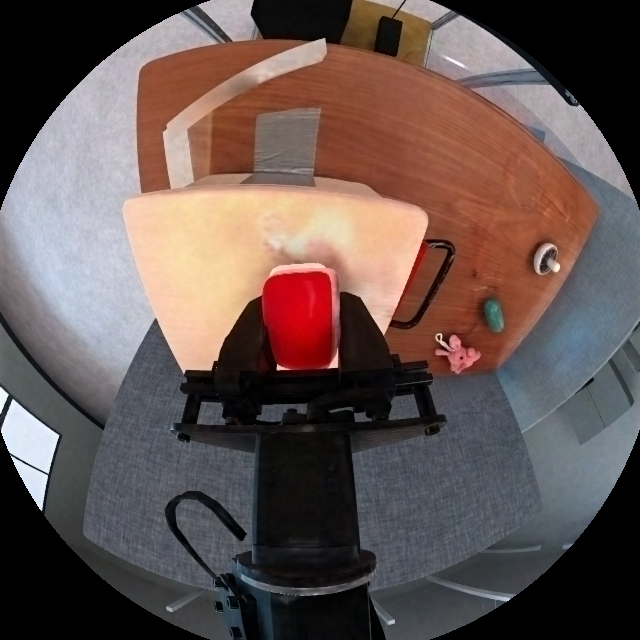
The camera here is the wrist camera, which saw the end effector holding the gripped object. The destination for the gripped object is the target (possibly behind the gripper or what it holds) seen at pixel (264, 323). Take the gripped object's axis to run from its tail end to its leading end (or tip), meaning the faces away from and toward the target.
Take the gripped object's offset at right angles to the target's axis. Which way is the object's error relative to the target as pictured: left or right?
Right
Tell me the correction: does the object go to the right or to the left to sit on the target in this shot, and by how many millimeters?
To the left, 19.9 millimeters
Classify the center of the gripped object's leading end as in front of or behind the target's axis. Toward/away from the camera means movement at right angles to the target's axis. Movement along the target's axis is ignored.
in front
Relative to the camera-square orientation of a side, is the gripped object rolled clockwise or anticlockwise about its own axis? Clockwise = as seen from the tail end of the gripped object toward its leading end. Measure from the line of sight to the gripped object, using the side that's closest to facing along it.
anticlockwise
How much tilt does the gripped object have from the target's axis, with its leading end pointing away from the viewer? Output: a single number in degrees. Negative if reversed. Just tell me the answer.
5
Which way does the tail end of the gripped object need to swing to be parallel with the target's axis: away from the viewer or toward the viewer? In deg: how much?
5° away
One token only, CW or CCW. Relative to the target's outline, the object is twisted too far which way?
CCW
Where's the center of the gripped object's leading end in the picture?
[302, 304]
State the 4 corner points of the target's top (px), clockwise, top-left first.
[119, 200], [433, 213], [357, 391], [186, 379]
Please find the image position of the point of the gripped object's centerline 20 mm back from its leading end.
[301, 329]
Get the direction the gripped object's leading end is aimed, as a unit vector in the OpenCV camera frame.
[-0.04, -0.62, 0.78]
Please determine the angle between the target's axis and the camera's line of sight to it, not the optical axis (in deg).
45
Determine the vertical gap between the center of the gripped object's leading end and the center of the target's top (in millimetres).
6.3
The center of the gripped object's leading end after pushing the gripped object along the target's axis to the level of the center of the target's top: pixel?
[302, 296]
